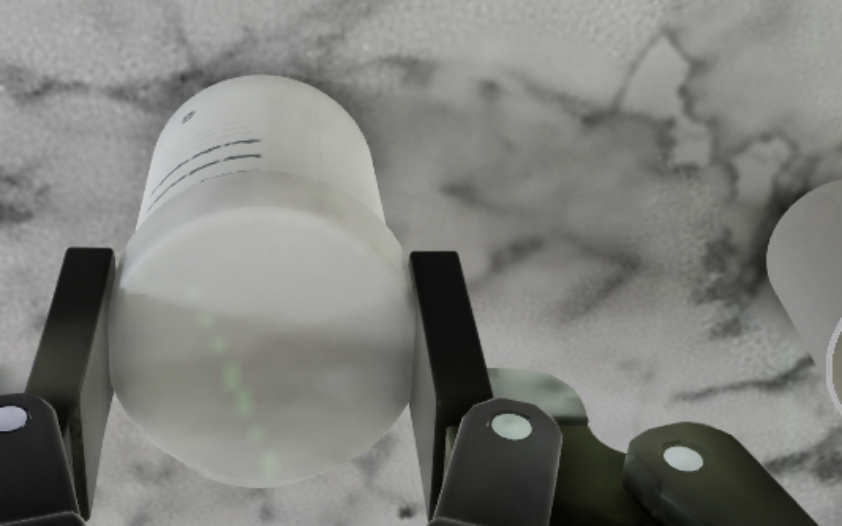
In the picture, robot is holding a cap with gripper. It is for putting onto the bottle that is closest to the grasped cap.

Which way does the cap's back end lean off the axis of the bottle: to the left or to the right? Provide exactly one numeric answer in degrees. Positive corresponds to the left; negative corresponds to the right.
+0.1
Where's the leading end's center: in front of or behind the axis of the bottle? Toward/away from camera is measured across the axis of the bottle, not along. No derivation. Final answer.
In front
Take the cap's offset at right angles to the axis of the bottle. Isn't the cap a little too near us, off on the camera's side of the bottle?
Yes
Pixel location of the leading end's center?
[263, 307]
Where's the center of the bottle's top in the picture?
[258, 386]
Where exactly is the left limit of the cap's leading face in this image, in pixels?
[112, 303]
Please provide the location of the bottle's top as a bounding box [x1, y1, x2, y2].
[138, 278, 380, 487]
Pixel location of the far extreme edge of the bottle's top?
[256, 488]
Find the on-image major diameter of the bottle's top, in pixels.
243
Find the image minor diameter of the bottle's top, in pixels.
209
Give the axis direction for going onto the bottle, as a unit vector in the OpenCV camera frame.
[0.02, -0.37, 0.93]
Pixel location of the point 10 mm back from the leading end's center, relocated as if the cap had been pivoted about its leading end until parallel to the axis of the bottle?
[262, 339]
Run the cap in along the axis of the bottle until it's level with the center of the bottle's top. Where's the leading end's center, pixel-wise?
[264, 283]
